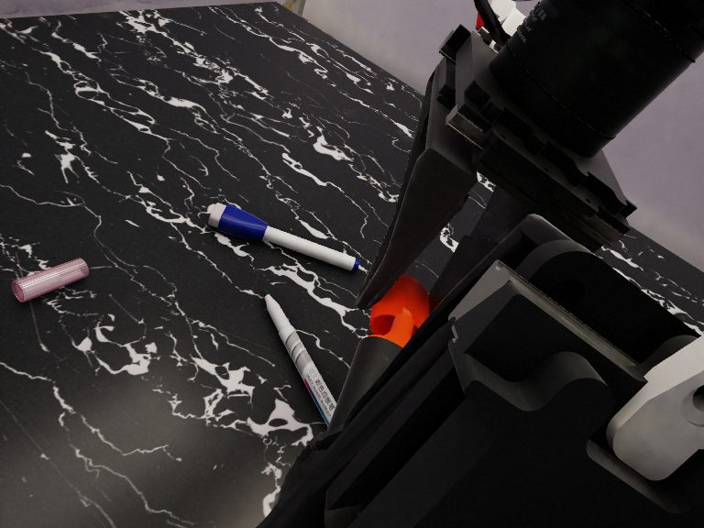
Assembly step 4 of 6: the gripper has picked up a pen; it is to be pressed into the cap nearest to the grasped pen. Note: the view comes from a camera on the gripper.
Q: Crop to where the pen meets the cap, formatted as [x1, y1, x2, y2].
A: [340, 230, 510, 400]
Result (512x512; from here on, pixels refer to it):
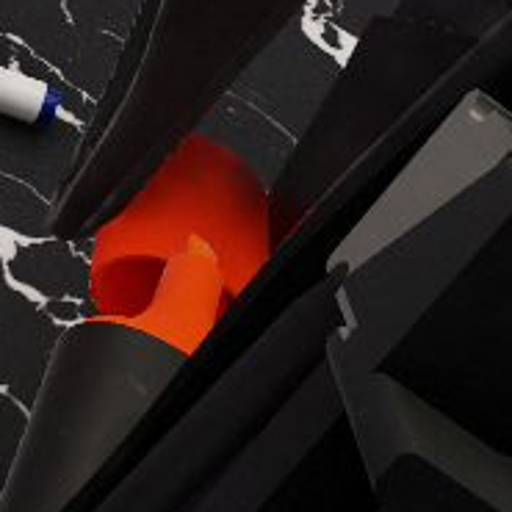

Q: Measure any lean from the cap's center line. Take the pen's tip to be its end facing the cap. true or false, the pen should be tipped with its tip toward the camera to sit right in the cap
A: false

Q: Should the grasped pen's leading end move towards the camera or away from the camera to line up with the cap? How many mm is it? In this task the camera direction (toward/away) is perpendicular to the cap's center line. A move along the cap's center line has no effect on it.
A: away, 15.6 mm

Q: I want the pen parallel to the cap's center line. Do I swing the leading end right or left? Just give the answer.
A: left

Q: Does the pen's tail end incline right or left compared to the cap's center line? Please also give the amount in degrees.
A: left, 8.4°

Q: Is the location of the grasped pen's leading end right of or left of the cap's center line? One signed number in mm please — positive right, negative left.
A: +2.5

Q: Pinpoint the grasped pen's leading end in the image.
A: (204, 241)

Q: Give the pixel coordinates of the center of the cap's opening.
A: (178, 314)

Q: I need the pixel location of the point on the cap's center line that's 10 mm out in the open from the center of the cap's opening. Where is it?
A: (173, 364)

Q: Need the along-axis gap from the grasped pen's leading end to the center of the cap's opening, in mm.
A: 2.9 mm

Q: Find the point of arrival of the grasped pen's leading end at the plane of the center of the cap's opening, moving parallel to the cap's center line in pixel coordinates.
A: (205, 227)

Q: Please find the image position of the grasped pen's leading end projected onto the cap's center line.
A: (177, 328)
